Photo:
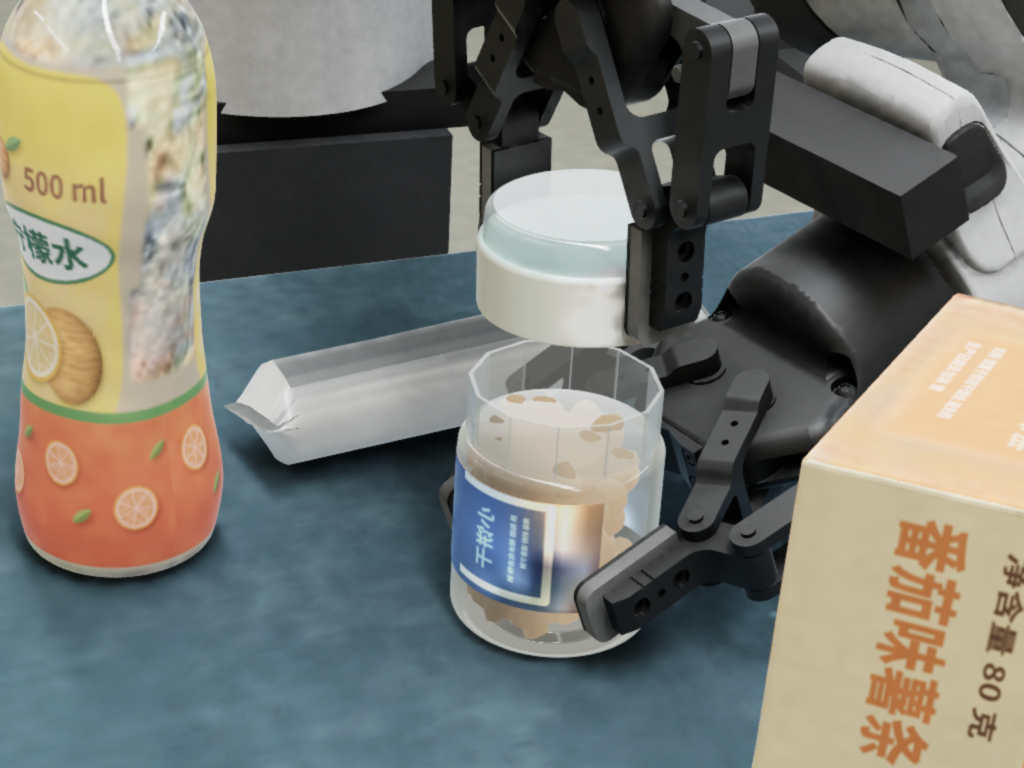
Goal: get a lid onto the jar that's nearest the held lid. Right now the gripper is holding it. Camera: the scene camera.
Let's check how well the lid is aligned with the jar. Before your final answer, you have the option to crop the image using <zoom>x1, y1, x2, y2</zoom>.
<zoom>450, 130, 860, 540</zoom>
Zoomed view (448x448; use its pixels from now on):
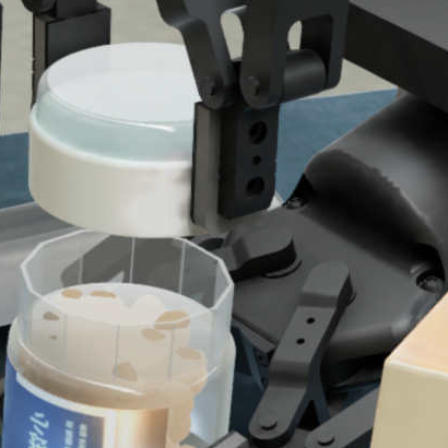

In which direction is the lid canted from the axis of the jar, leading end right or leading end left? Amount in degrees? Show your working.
Leading end at (148, 187)
30 mm back along its center line: (151, 88)
If it were straight, that would be at (154, 89)
The difference has a component of 3.1 px left
At about 3.6 px/mm, that's 3.1 / 3.6 = 0.9 mm
Its top leans asin(0.9 / 30) = 2° that way, so its leading end points right
Final answer: right, 2°

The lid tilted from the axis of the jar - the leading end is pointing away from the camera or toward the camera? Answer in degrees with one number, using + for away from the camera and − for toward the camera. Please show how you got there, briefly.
If it were straight, the lid would be seen about 65° from end-on
It's seen about 66° from end-on
Its top leans 66 - 65 = 1° away from the camera, so its leading end points toward the camera
Final answer: -1

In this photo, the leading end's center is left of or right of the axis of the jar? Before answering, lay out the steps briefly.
Leading end at (148, 187), jar at (126, 274)
Gap along the axis ≈ 25.9 mm
Pushed straight on, it lands at (143, 268)
Its miss has a component of 16.7 px right
Scale that way ≈ 3.49 px/mm
Offset = 16.7 / 3.49 = 4.8 mm
Final answer: right

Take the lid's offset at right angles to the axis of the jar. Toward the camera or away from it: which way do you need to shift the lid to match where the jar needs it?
Toward

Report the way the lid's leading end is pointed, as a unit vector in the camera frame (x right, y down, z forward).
[-0.02, 0.90, 0.44]

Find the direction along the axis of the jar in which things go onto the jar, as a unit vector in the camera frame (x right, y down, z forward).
[-0.04, 0.89, 0.46]

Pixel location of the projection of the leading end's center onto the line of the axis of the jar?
(131, 192)

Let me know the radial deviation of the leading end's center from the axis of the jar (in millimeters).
6.3 mm
